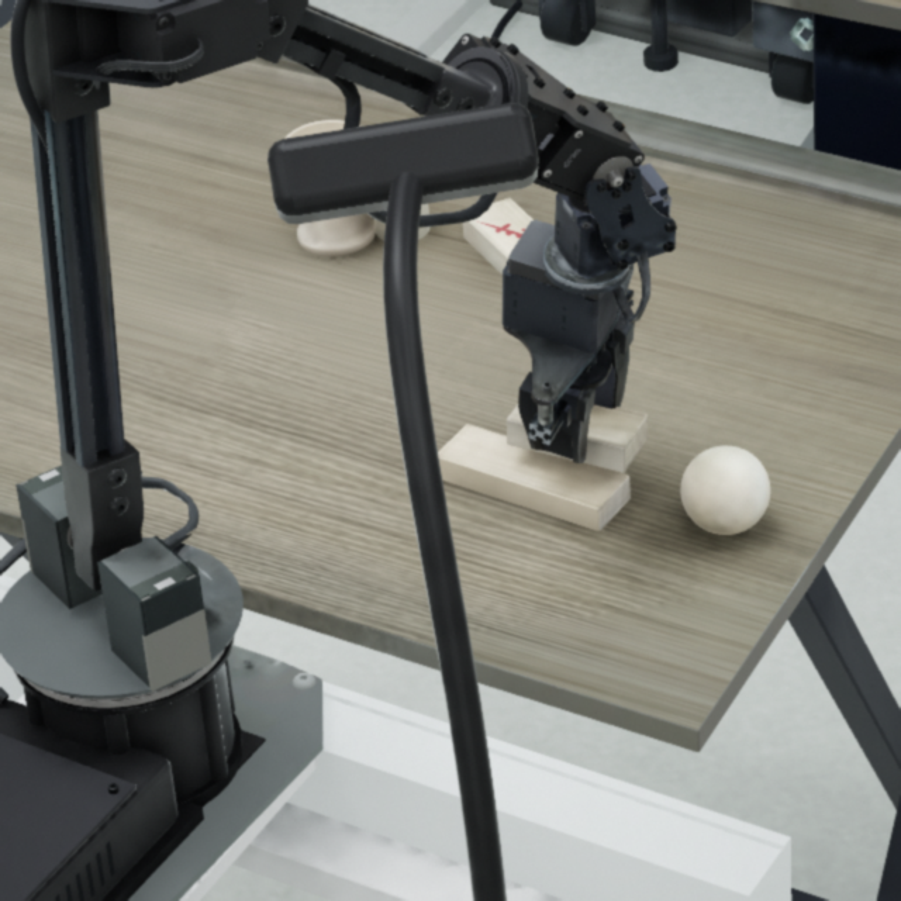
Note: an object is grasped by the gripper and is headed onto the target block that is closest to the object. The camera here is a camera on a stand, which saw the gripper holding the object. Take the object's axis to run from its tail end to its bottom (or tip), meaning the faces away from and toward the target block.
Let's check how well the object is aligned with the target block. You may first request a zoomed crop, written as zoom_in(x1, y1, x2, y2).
zoom_in(320, 170, 860, 710)
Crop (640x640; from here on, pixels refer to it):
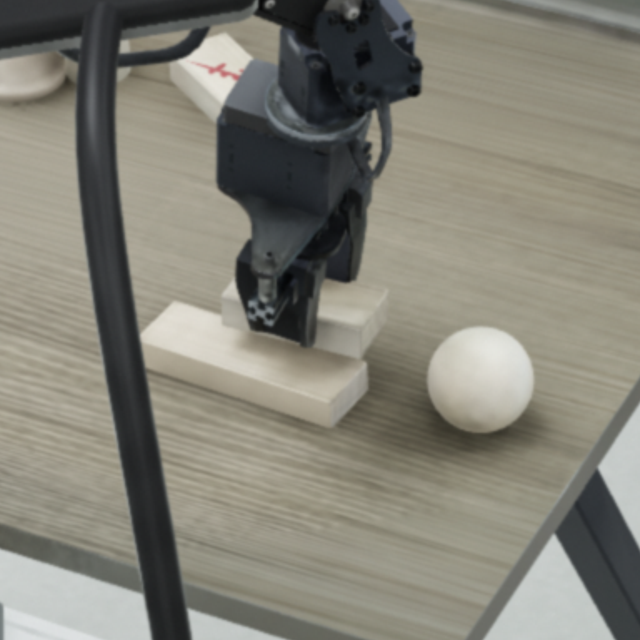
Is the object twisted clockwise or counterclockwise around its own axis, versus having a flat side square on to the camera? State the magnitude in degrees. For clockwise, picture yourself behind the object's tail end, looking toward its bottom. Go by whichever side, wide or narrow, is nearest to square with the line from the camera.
clockwise, 22 degrees
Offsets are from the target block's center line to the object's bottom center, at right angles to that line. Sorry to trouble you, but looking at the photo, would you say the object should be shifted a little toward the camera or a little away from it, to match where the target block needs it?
toward
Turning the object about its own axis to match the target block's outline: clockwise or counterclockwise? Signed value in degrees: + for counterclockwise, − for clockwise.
-8
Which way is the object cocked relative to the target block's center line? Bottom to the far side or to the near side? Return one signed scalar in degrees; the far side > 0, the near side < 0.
0
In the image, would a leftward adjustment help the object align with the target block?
Yes
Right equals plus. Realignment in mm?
-22 mm
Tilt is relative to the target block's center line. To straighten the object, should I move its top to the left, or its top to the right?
Top to the left
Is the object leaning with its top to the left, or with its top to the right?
Top to the right
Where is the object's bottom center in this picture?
[304, 322]
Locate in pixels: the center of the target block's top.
[250, 350]
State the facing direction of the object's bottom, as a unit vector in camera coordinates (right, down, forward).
[0.03, 0.80, 0.60]
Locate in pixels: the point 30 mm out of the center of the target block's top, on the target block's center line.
[246, 289]
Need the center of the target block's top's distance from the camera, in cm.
166.6 cm
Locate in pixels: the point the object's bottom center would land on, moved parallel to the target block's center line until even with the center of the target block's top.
[305, 339]
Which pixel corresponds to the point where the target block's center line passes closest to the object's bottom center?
[249, 332]
